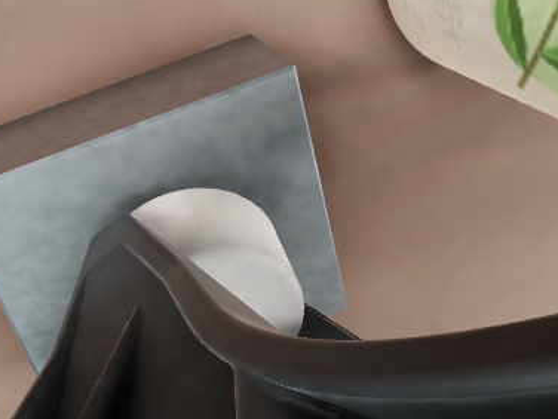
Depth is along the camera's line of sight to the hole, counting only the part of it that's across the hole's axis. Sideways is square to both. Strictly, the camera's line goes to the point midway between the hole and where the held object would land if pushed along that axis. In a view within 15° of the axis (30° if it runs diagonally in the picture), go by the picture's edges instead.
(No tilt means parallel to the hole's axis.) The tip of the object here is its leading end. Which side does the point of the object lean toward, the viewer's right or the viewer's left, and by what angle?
The viewer's right, 7°
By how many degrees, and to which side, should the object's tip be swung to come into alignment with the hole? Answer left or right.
7 degrees, left
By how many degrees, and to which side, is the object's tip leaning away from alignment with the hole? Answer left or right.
7 degrees, right
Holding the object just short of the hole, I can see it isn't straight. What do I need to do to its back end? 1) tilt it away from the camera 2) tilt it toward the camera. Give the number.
2
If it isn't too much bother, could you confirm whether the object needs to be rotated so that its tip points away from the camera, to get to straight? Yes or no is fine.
Yes
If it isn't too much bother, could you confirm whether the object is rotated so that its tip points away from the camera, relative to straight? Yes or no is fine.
No
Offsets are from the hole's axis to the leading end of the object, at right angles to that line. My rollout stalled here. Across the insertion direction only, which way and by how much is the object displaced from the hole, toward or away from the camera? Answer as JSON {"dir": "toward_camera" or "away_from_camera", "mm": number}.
{"dir": "toward_camera", "mm": 9.4}
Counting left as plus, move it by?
-1.1 mm
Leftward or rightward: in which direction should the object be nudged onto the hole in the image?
Rightward
